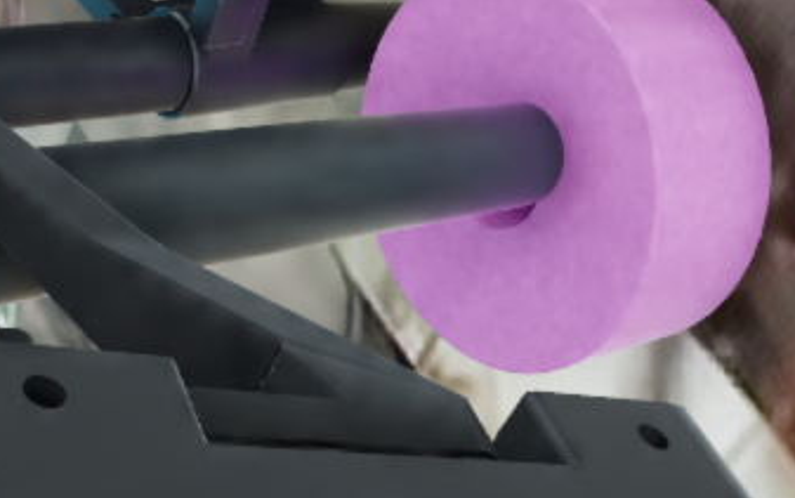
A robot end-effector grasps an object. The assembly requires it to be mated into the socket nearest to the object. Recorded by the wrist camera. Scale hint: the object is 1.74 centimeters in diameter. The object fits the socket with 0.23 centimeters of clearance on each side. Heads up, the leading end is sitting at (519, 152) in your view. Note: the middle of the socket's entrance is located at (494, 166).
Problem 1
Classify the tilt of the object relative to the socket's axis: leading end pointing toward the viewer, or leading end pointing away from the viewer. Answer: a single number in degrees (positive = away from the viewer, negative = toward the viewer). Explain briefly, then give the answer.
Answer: Leading end at (519, 152)
50 mm back along its center line: (321, 181)
If it were straight, that would be at (285, 192)
The difference has a component of 34.5 px toward the viewer
At about 4.31 px/mm, that's 34.5 / 4.31 = 8.0 mm
Its tail end leans asin(8.0 / 50) = 9° that way, so its leading end points away from the viewer
Final answer: 9
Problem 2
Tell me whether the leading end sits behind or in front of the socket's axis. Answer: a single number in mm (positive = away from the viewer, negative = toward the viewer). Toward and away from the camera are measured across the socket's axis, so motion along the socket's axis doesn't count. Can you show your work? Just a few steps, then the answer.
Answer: Leading end at (519, 152), socket at (494, 166)
Gap along the axis ≈ 4.0 mm
Pushed straight in, it lands at (536, 150)
Its miss has a component of 43.6 px toward the viewer
Scale that way ≈ 4.17 px/mm
Offset = 43.6 / 4.17 = 10.5 mm
Final answer: -10.5
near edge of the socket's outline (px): (540, 158)
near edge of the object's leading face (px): (563, 145)
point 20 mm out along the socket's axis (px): (410, 181)
